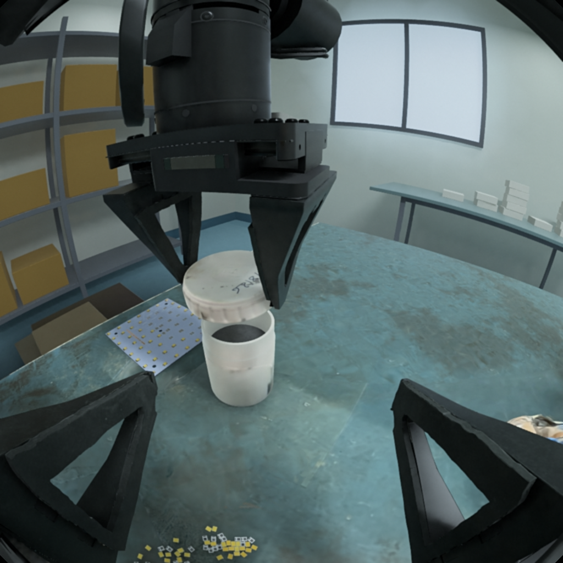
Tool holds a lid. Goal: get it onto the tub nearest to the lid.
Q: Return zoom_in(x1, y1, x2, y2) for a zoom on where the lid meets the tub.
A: zoom_in(150, 250, 300, 400)
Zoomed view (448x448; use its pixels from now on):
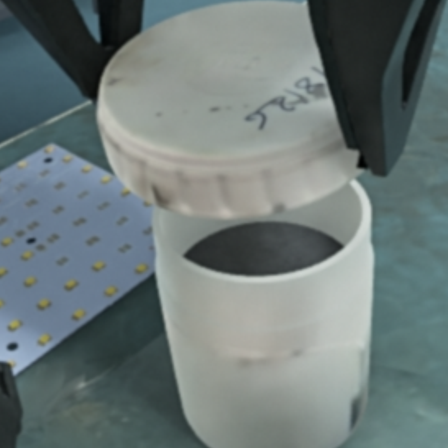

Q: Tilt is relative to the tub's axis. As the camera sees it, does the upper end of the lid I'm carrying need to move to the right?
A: Yes

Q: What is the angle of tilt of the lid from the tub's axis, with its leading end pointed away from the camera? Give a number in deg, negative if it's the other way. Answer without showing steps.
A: +5.6

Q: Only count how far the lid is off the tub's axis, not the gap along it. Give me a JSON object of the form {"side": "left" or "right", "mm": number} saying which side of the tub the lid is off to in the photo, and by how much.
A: {"side": "left", "mm": 2.1}

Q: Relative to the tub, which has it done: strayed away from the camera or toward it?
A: toward

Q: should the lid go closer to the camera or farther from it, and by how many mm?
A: farther from the camera, 4.0 mm
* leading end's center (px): [246, 124]
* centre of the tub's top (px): [260, 210]
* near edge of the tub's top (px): [266, 283]
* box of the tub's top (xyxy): [151, 152, 370, 281]
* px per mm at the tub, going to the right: 4.1
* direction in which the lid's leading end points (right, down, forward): [0.01, 0.83, 0.56]
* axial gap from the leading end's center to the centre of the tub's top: 26.2 mm
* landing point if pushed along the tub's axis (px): [252, 220]
